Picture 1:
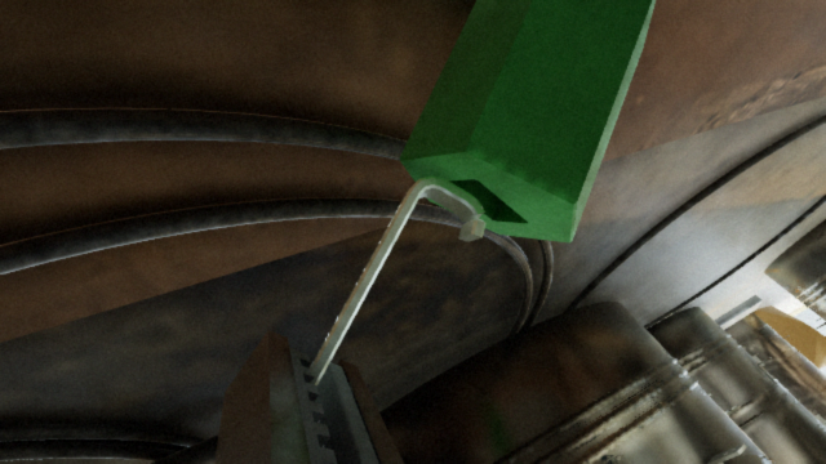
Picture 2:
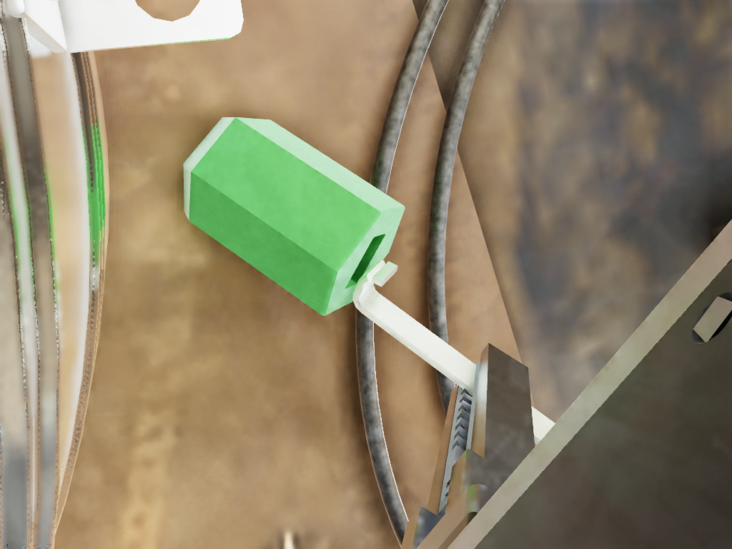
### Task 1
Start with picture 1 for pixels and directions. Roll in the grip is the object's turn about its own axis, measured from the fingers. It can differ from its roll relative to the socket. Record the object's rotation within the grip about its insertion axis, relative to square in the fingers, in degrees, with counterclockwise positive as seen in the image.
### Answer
+24°
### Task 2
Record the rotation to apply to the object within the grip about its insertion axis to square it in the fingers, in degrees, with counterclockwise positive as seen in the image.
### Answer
-24°
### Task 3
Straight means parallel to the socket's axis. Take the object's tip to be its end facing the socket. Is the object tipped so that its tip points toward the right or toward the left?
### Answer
Its tip points toward the right.
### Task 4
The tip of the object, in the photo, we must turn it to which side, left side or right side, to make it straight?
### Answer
left
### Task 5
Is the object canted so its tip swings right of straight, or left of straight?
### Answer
Right
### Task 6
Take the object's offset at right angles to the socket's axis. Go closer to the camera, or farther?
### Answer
Farther.
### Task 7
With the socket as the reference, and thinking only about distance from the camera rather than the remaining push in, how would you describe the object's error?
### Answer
Closer to the camera than the target
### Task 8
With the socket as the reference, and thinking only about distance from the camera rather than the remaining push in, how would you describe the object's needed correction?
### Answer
Further from the camera
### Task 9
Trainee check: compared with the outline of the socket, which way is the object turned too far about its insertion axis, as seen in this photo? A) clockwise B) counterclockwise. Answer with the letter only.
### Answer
B
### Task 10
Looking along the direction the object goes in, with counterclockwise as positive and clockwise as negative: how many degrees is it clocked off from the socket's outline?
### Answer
27°
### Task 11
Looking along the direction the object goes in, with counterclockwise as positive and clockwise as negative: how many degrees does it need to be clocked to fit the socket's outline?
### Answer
-27°
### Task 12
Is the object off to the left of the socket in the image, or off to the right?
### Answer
It's off to the left.
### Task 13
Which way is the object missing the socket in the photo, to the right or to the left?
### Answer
It's missing it to the left.
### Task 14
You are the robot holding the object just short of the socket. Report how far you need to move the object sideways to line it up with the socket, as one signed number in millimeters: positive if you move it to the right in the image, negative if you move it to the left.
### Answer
+6.2 mm
